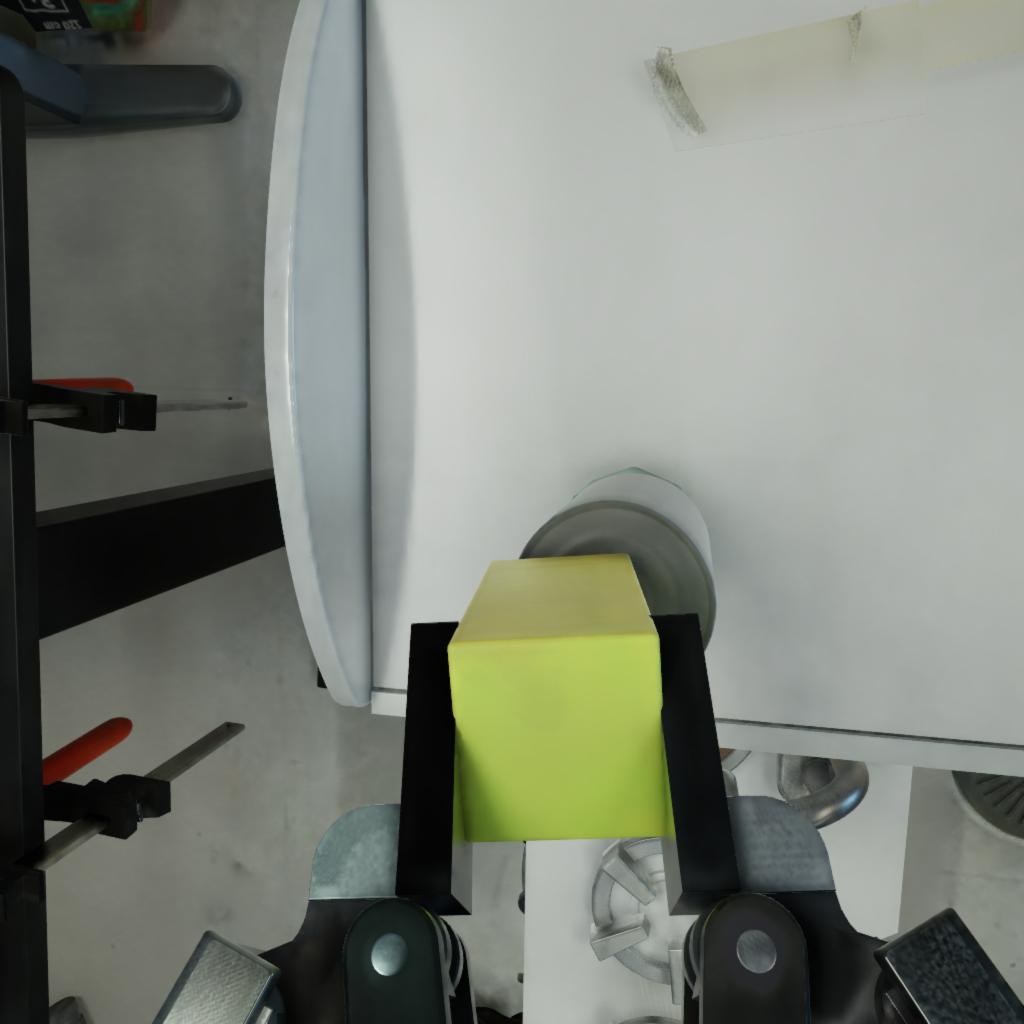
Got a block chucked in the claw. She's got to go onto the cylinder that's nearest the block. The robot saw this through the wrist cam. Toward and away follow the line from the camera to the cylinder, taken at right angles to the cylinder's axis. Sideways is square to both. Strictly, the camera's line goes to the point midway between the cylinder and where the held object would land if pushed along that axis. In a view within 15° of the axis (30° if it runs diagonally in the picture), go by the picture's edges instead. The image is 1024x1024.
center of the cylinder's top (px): (609, 605)
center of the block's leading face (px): (563, 624)
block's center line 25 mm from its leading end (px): (561, 662)
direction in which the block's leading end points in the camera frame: [0.07, -0.13, 0.99]
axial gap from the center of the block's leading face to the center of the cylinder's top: 4.7 mm
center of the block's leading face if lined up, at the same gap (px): (606, 611)
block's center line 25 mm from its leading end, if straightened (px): (541, 663)
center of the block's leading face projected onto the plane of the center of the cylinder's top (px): (566, 618)
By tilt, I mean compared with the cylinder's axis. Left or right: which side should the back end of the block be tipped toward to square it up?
Left
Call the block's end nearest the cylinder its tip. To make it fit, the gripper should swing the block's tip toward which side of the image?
Right
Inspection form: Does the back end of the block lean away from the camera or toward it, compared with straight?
The back end leans 4° toward the camera.
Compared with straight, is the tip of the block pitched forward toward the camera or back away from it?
The tip is pitched back away from the camera.
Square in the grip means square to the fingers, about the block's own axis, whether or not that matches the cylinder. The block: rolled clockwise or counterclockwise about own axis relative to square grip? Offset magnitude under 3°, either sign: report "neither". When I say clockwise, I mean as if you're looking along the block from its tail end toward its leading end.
neither
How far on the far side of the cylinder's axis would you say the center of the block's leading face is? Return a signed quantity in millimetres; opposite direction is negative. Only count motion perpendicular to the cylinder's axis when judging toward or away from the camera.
6.8
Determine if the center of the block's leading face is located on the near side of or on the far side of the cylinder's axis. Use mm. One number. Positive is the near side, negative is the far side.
-6.8
